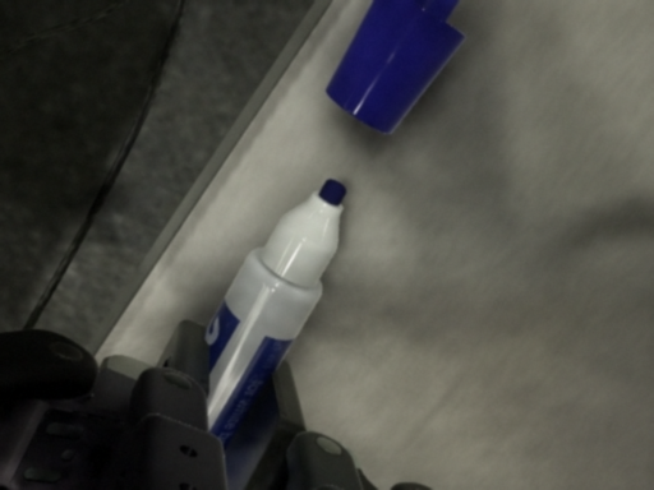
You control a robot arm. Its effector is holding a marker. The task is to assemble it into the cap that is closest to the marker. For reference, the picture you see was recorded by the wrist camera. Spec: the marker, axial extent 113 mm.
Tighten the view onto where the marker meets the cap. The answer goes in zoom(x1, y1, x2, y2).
zoom(200, 0, 530, 330)
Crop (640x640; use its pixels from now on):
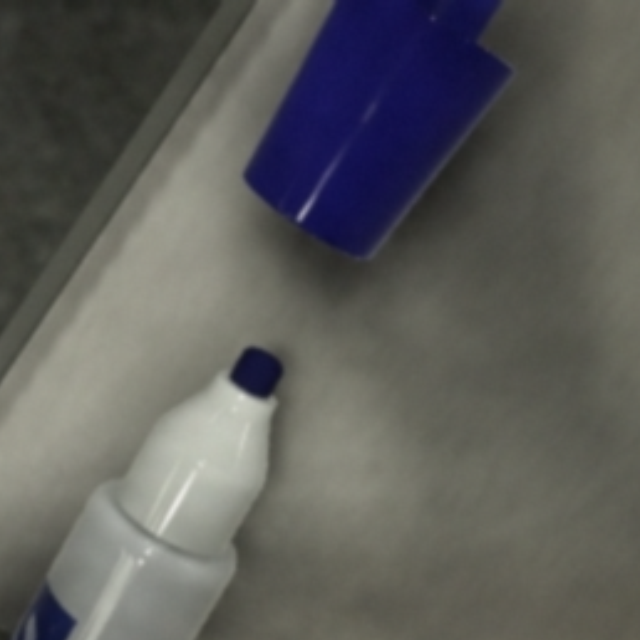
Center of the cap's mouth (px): (306, 216)
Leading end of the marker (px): (270, 350)
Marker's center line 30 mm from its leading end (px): (133, 584)
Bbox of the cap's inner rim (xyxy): [250, 178, 361, 254]
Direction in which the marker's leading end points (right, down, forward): [0.49, -0.82, -0.30]

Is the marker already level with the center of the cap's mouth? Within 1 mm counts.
No
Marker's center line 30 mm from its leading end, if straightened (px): (120, 574)
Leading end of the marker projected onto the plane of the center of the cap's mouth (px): (340, 244)

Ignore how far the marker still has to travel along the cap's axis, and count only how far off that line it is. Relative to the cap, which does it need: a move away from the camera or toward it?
away

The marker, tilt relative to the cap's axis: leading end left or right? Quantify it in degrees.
Left, 3°

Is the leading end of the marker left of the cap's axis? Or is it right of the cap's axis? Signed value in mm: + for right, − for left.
4.4

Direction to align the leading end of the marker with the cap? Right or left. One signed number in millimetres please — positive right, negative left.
-4.4

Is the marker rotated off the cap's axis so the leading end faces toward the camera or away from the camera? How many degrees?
Away, 1°
